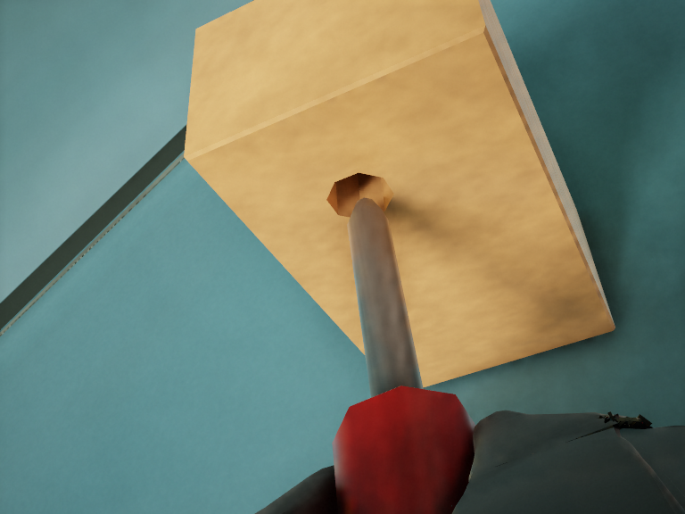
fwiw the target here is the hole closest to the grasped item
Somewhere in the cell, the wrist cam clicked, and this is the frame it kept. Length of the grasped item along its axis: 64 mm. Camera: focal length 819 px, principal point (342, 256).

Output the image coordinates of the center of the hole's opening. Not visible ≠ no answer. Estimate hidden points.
(360, 196)
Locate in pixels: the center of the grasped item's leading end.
(364, 204)
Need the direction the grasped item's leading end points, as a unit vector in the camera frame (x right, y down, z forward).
[-0.08, -0.63, 0.77]
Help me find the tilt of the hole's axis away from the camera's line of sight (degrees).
46
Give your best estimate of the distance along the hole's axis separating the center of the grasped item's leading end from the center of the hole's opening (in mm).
2
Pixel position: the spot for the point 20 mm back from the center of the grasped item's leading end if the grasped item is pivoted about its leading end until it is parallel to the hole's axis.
(377, 328)
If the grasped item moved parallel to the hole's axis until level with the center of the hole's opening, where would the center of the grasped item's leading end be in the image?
(363, 196)
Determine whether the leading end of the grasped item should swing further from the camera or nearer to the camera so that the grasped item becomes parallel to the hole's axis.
nearer
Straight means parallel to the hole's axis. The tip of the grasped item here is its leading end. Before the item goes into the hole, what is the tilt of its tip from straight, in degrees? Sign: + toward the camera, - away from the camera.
-11°
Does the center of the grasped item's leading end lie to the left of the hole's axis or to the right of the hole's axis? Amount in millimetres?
0 mm
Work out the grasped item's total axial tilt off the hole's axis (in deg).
11
